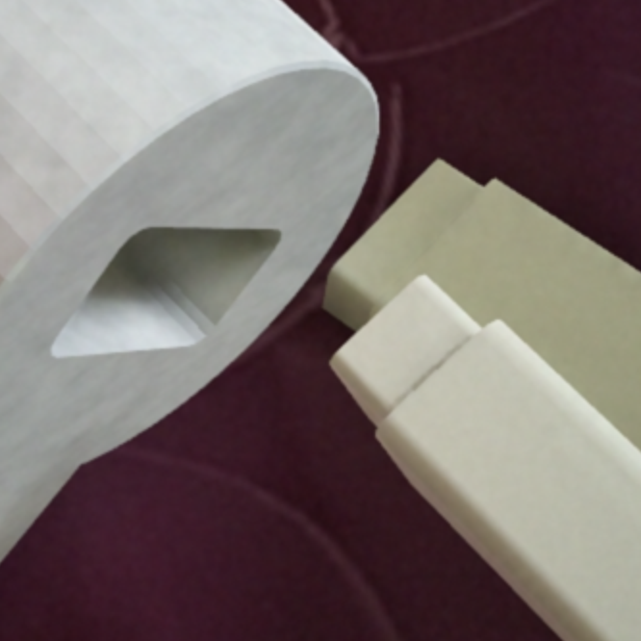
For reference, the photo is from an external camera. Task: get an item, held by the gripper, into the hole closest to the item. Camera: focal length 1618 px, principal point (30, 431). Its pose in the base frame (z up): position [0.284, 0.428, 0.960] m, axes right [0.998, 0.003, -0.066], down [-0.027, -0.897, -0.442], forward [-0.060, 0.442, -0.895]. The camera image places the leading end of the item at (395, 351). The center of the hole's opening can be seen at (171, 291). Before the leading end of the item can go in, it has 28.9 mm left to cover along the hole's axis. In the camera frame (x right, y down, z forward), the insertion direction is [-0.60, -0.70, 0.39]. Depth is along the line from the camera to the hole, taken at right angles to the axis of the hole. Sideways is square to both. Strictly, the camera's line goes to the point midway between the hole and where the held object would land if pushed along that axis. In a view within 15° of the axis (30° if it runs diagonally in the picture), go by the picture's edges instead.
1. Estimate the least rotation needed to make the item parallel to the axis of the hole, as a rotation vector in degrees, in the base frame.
[0, 0, 0]

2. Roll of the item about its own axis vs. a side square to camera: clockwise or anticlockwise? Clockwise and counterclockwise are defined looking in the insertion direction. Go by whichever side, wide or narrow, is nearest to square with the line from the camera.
Clockwise

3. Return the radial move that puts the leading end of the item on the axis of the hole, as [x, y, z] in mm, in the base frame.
[-11.9, -9.0, -5.9]

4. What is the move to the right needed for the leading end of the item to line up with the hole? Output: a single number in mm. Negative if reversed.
-16.0

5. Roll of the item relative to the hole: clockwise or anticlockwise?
Clockwise
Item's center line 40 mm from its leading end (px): (616, 570)
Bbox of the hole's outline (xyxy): [41, 226, 289, 359]
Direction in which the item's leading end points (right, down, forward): [-0.60, -0.70, 0.40]
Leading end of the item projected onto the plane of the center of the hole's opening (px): (254, 211)
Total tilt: 1 deg
